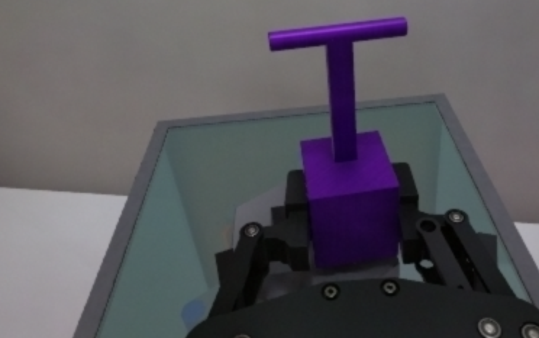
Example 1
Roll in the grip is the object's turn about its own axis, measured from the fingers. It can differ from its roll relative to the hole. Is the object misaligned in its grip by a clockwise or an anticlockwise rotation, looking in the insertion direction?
Anticlockwise
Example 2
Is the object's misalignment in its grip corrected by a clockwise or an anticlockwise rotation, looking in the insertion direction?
Clockwise
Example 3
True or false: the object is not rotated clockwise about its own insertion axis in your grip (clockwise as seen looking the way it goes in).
True
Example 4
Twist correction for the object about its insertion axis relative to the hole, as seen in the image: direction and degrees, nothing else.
clockwise 2°
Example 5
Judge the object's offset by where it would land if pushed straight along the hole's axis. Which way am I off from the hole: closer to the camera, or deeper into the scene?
Closer to the camera.
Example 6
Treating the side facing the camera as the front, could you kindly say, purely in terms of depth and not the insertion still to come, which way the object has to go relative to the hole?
Toward the back
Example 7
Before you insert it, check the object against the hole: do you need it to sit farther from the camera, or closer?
Farther
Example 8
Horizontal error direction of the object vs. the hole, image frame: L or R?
R
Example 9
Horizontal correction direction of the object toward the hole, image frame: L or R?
L
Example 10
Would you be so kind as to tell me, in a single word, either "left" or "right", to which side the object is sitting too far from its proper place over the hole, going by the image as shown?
right
